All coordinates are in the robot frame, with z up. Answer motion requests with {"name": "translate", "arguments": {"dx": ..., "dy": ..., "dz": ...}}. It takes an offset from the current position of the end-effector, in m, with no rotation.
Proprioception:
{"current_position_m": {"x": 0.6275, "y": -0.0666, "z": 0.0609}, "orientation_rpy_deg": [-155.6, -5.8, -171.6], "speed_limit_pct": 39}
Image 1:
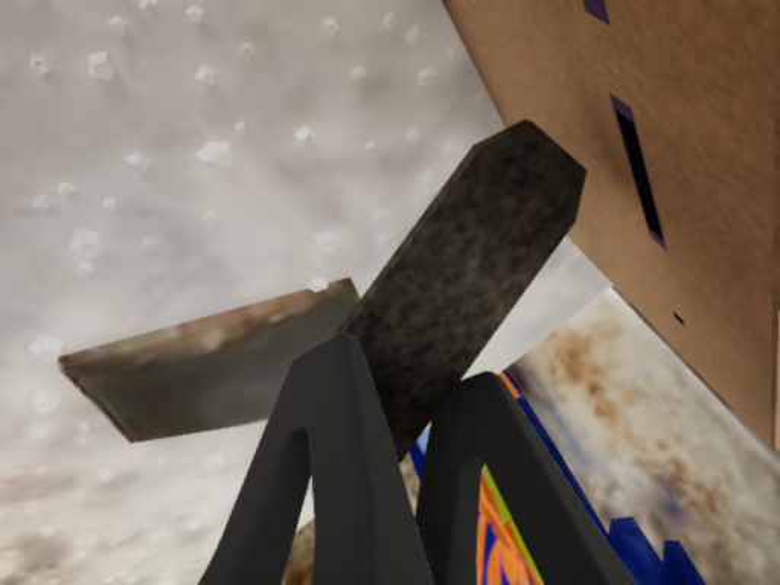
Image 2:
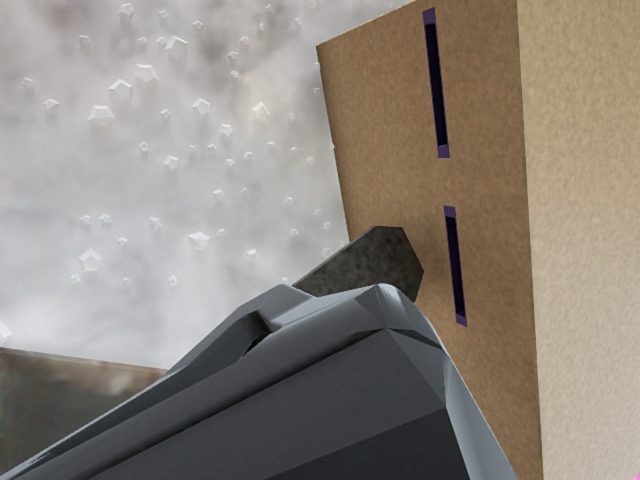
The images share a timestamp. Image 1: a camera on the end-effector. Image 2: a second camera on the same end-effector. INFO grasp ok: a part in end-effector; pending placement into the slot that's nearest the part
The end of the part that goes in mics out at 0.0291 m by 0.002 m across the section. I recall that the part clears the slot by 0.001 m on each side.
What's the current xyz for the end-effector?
{"x": 0.6275, "y": -0.0666, "z": 0.0609}
